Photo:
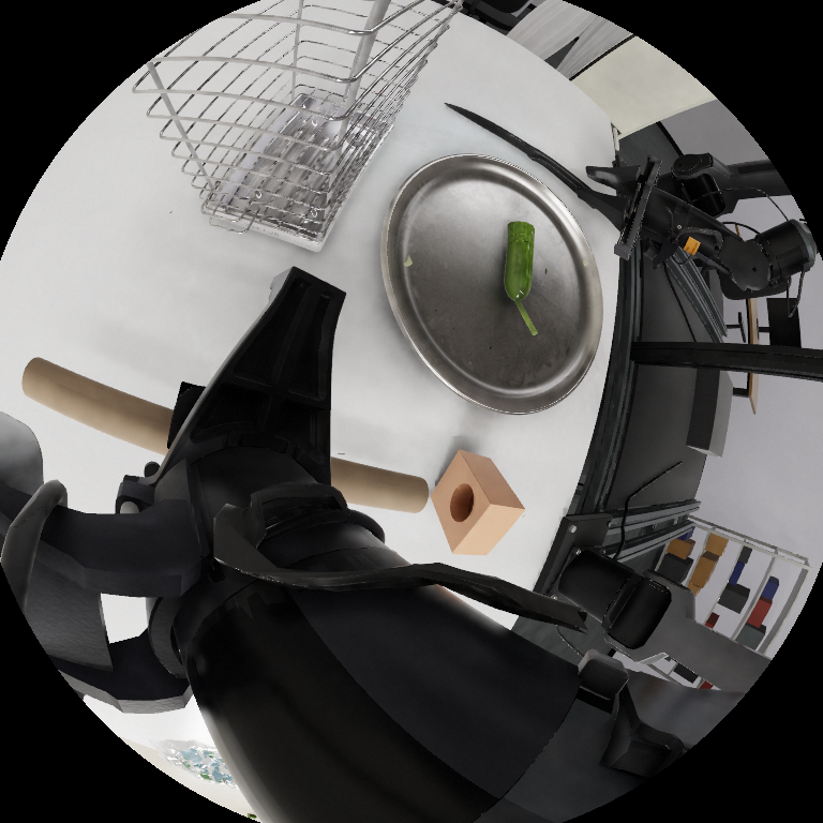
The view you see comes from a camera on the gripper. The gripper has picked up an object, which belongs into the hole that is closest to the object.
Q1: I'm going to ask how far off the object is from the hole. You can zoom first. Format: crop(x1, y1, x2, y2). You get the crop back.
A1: crop(280, 370, 520, 610)
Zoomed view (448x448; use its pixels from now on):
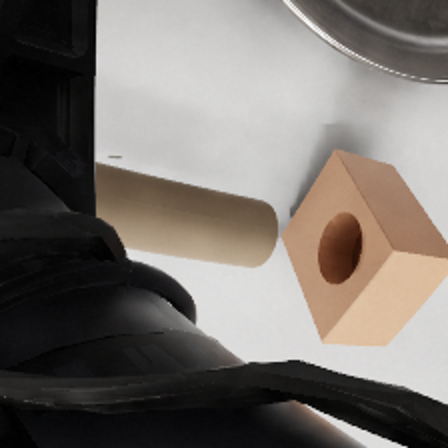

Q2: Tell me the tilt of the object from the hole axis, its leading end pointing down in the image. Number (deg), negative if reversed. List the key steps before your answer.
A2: Leading end at (261, 235)
50 mm back along its center line: (136, 211)
If it were straight, that would be at (132, 206)
The difference has a component of 3.7 px down in the image
At about 2.95 px/mm, that's 3.7 / 2.95 = 1.3 mm
Its tail end leans asin(1.3 / 50) = 1° that way, so its leading end points up in the image
So: -1

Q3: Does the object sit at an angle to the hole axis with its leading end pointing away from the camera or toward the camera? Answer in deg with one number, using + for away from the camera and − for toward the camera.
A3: 6

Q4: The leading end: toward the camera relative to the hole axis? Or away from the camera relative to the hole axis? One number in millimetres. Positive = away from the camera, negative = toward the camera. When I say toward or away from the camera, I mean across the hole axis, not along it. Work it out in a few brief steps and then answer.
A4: Leading end at (261, 235), hole at (339, 248)
Gap along the axis ≈ 33.3 mm
Pushed straight in, it lands at (334, 248)
Its miss has a component of 5.0 px away from the camera
Scale that way ≈ 1.44 px/mm
Offset = 5.0 / 1.44 = 3.5 mm
So: 3.5
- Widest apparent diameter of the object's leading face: 67 px
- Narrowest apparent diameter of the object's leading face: 37 px
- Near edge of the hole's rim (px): (361, 252)
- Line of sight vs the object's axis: 57°
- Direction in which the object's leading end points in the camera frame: [0.84, 0.28, 0.47]
